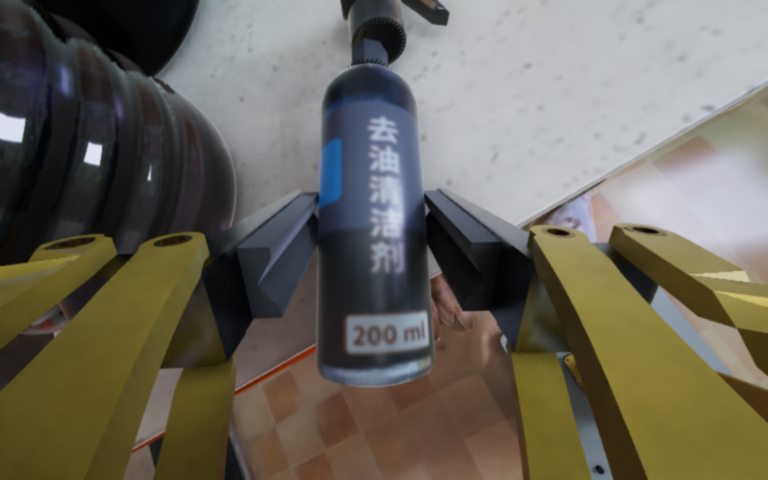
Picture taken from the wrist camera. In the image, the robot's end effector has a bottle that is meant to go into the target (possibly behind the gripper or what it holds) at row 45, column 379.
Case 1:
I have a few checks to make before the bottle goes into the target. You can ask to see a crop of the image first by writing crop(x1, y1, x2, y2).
crop(280, 0, 470, 190)
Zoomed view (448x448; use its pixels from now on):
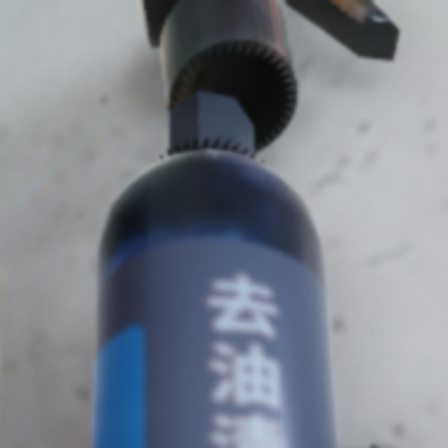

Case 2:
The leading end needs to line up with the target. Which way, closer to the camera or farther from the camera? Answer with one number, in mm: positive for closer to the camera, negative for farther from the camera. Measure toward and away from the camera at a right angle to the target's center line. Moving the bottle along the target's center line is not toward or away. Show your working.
Leading end at (208, 133), target at (233, 106)
Gap along the axis ≈ 3.2 mm
Pushed straight in, it lands at (206, 121)
Its miss has a component of 8.8 px farther from the camera
Scale that way ≈ 3.86 px/mm
Offset = 8.8 / 3.86 = 2.3 mm
Answer: 2.3

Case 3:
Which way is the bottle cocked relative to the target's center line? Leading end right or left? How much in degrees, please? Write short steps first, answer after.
Leading end at (208, 133)
50 mm back along its center line: (213, 328)
If it were straight, that would be at (239, 331)
The difference has a component of 24.5 px left
At about 4.63 px/mm, that's 24.5 / 4.63 = 5.3 mm
Its back end leans asin(5.3 / 50) = 6° that way, so its leading end points right
Answer: 6° right

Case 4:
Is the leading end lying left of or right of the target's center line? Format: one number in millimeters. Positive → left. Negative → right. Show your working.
Leading end at (208, 133), target at (233, 106)
Gap along the axis ≈ 3.2 mm
Pushed straight in, it lands at (206, 121)
Its miss has a component of 28.8 px left
Scale that way ≈ 4.37 px/mm
Offset = 28.8 / 4.37 = 6.6 mm
Answer: 6.6

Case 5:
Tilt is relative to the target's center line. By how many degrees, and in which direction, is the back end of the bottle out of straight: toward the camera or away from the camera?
3°, toward the camera

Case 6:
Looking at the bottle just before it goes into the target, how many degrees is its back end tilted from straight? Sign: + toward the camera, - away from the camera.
+3°

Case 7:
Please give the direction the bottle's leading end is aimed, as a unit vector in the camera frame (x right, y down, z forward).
[-0.03, -0.98, 0.20]

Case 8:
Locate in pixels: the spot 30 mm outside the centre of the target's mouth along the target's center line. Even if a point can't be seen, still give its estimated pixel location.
(252, 223)

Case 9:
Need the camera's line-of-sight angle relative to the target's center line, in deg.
44

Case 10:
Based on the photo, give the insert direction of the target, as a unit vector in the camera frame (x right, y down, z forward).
[-0.14, -0.98, 0.16]
